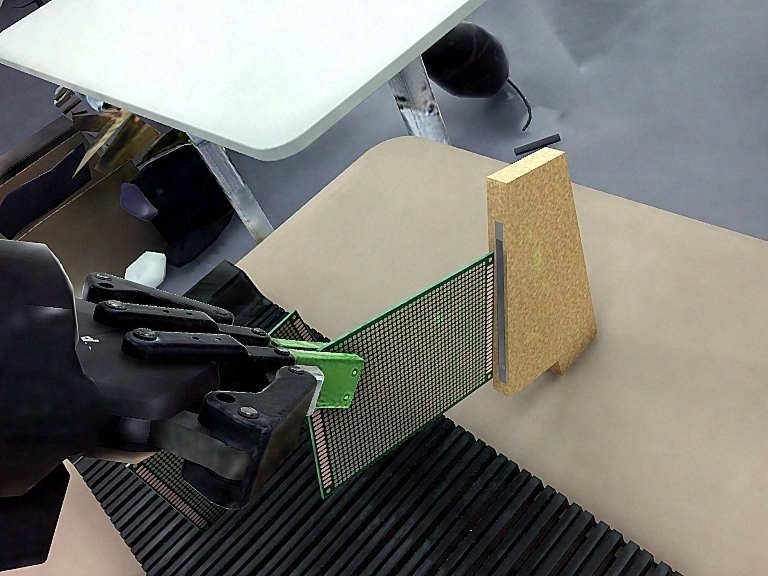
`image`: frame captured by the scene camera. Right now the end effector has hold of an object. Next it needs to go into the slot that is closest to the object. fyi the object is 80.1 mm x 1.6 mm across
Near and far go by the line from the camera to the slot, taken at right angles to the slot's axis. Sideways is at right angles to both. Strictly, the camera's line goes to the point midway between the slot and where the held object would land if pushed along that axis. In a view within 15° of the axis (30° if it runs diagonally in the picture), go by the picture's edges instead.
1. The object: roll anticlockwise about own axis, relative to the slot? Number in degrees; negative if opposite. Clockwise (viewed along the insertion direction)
0
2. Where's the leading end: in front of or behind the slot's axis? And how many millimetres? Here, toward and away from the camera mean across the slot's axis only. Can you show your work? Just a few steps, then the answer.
Leading end at (492,317), slot at (500,308)
Gap along the axis ≈ 5.4 mm
Pushed straight in, it lands at (499,313)
Its miss has a component of 3.9 px away from the viewer
Scale that way ≈ 1.16 px/mm
Offset = 3.9 / 1.16 = 3.4 mm
Final answer: behind, 3.4 mm
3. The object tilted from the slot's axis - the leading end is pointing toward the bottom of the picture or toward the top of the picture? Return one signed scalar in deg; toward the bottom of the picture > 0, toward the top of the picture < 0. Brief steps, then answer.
Leading end at (492,317)
50 mm back along its center line: (426,360)
If it were straight, that would be at (424,363)
The difference has a component of 1.6 px toward the top of the picture
At about 2.06 px/mm, that's 1.6 / 2.06 = 0.8 mm
Its rear end leans asin(0.8 / 50) = 1° that way, so its leading end points toward the bottom of the picture
Final answer: +1
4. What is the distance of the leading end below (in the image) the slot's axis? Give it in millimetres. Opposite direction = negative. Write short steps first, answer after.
Leading end at (492,317), slot at (500,308)
Gap along the axis ≈ 5.4 mm
Pushed straight in, it lands at (499,313)
Its miss has a component of 3.6 px toward the bottom of the picture
Scale that way ≈ 1.9 px/mm
Offset = 3.6 / 1.9 = 1.9 mm
Final answer: +1.9
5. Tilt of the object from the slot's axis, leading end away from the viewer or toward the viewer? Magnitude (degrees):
away, 3°
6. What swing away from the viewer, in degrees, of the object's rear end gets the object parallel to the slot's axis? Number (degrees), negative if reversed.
+3
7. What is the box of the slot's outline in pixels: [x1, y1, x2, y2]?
[495, 238, 504, 370]
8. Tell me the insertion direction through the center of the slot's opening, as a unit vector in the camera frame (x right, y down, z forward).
[0.75, -0.43, 0.51]
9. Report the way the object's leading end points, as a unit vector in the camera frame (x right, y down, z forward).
[0.74, -0.40, 0.55]
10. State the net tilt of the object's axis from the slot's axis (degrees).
3°
